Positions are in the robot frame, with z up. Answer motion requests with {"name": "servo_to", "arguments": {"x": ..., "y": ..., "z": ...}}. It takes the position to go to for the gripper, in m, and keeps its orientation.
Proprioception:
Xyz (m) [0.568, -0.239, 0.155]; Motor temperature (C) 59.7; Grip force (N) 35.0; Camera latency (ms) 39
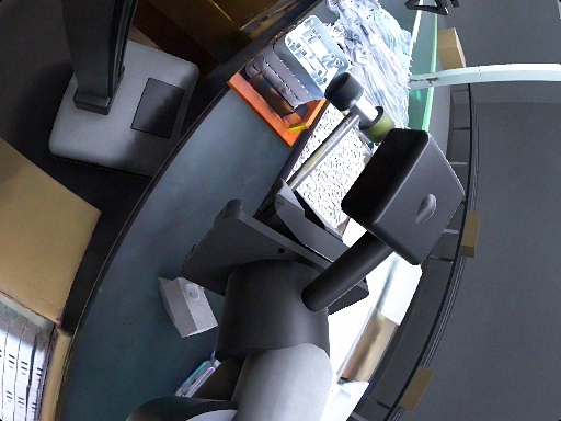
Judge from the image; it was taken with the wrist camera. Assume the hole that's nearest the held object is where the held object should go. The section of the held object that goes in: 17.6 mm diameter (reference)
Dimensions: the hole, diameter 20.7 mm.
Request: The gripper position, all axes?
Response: [0.568, -0.239, 0.155]
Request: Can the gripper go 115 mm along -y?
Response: {"name": "servo_to", "arguments": {"x": 0.568, "y": -0.354, "z": 0.155}}
